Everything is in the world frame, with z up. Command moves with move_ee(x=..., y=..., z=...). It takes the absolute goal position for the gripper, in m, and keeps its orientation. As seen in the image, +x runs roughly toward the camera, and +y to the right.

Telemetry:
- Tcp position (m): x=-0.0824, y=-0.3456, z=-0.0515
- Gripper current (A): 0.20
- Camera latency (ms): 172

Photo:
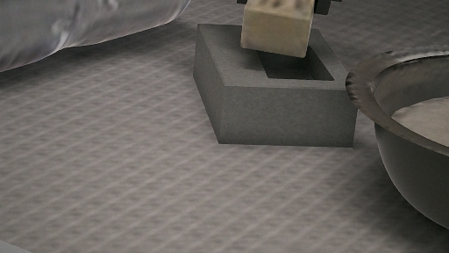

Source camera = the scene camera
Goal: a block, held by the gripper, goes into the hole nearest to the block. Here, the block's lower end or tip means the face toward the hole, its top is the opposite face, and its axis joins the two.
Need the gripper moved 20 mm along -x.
move_ee(x=-0.1024, y=-0.3456, z=-0.0515)
